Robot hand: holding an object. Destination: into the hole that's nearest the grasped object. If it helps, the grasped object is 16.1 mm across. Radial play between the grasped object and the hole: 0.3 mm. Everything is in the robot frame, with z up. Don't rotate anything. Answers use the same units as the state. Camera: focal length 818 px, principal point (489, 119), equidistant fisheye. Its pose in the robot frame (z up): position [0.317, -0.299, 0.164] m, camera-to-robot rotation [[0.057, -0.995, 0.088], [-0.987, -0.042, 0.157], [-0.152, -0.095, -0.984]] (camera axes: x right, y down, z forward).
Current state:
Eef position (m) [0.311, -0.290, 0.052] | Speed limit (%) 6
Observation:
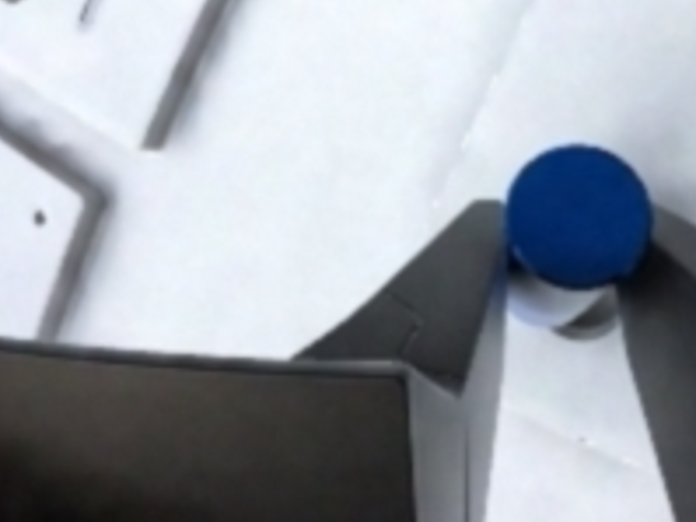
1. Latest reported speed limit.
6%

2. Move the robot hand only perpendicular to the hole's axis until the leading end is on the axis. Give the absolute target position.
[0.308, -0.296, 0.052]

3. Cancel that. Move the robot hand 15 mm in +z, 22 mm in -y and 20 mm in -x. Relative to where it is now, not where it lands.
[-0.020, -0.022, 0.015]
